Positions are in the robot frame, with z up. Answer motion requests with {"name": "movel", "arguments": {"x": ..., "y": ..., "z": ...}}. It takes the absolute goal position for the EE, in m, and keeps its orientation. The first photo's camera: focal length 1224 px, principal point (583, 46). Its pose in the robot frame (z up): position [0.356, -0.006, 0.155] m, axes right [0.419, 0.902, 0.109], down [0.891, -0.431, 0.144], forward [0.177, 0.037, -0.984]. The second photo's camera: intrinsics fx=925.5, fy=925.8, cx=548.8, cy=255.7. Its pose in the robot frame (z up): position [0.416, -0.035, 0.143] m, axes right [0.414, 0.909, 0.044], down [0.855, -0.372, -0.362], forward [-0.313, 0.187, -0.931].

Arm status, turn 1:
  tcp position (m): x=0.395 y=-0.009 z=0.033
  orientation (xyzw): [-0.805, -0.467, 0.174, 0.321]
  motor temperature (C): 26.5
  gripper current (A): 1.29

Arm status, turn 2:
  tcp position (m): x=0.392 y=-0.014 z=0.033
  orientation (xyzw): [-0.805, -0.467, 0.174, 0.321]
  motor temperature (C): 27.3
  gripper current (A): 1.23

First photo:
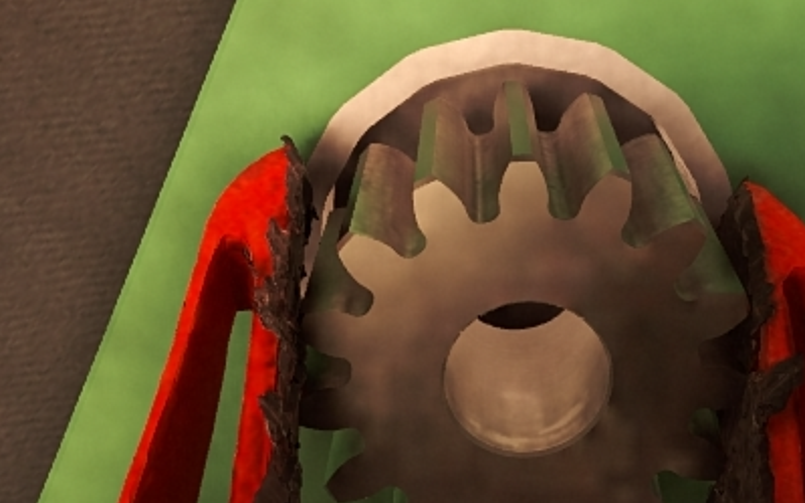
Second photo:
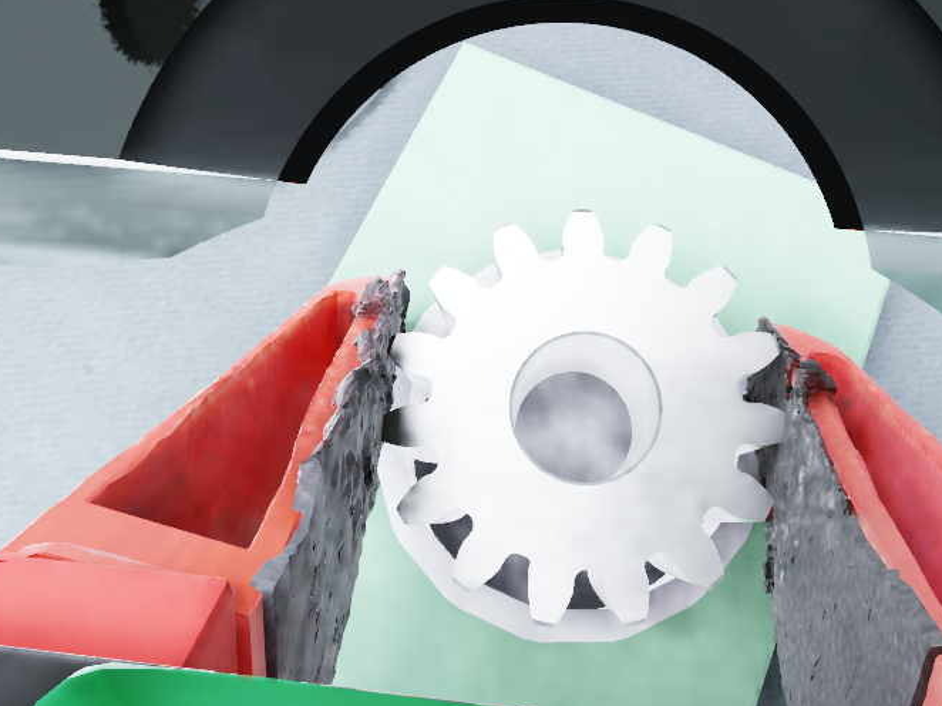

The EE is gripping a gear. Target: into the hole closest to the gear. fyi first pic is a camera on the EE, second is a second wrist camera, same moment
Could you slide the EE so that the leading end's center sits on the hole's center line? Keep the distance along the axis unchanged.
{"name": "movel", "arguments": {"x": 0.392, "y": -0.014, "z": 0.033}}
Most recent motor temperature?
27.3 C
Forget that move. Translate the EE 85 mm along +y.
{"name": "movel", "arguments": {"x": 0.392, "y": 0.071, "z": 0.033}}
